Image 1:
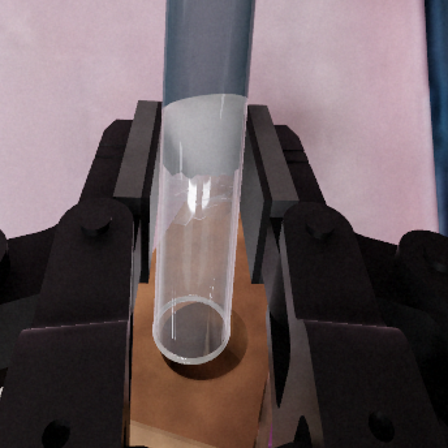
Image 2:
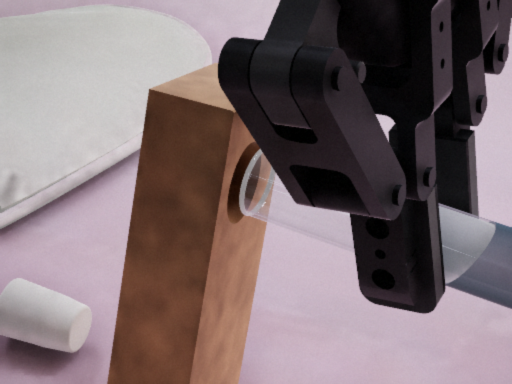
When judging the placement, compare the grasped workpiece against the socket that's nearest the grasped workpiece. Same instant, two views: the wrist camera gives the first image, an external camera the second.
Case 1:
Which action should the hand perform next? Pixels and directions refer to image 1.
Tilt the grasped workpiece's tail end 5 degrees left, pivoting on its leading end. Shift the grasped workpiece 3.3 mm right. Then slide it straight in.
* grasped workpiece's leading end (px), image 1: [191, 329]
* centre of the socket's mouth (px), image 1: [203, 336]
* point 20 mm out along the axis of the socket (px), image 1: [202, 273]
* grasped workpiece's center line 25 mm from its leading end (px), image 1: [196, 248]
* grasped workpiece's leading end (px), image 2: [255, 180]
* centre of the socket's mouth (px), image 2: [244, 183]
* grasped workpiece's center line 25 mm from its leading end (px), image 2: [335, 207]
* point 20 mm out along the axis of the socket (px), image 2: [310, 201]
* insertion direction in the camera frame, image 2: [-0.92, -0.26, 0.30]
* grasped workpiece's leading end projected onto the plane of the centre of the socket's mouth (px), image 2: [249, 178]
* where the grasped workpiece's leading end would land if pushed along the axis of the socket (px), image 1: [191, 336]
